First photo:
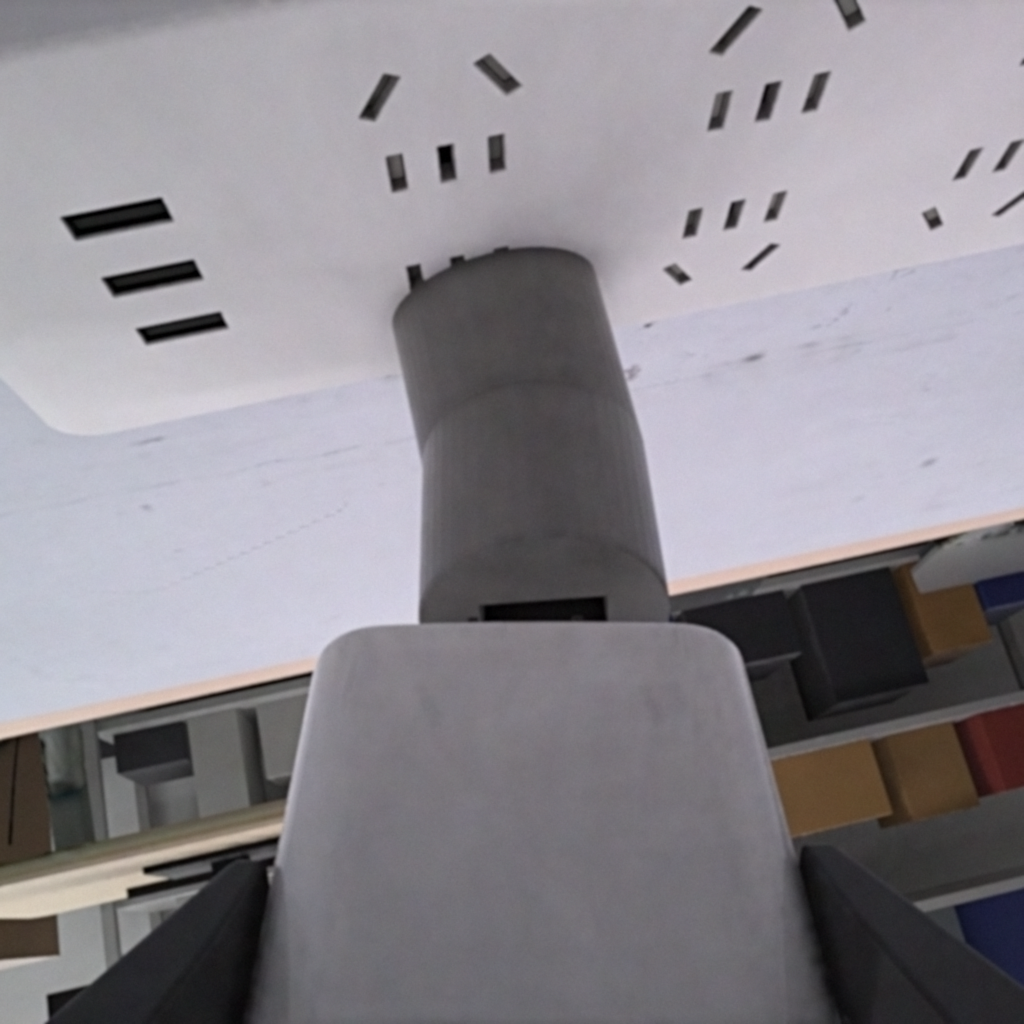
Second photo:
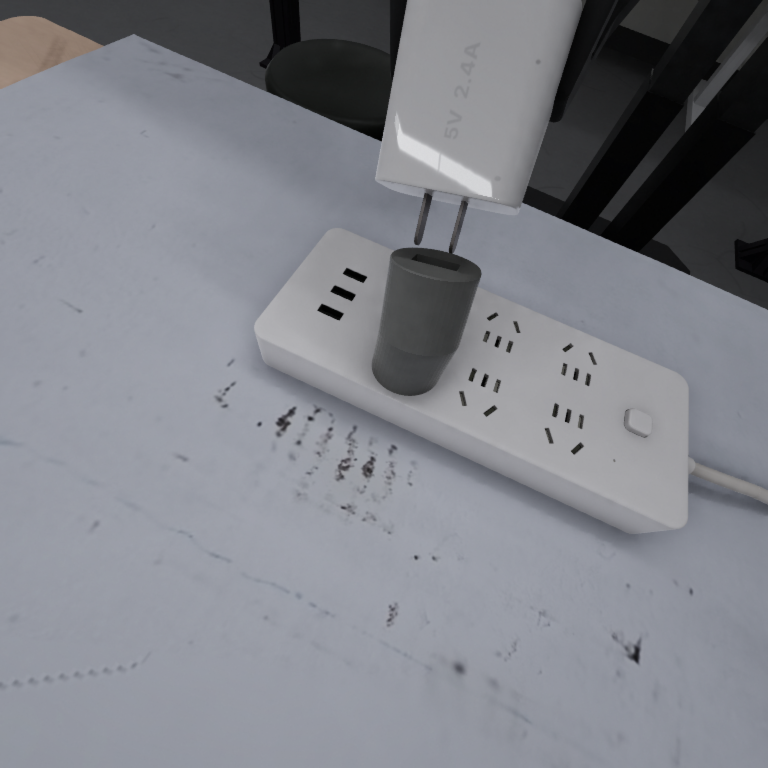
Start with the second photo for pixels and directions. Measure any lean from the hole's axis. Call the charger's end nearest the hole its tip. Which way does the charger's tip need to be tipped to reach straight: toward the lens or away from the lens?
Away from the lens, by 13.3°.
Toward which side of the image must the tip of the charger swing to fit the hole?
Right
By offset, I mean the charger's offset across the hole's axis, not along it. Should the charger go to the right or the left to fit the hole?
It should go to the right.
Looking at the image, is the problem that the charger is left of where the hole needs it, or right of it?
It's left of it.
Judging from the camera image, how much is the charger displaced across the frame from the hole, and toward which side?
1.9 mm toward the left
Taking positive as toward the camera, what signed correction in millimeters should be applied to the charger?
+3.7 mm
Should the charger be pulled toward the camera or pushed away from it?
pulled
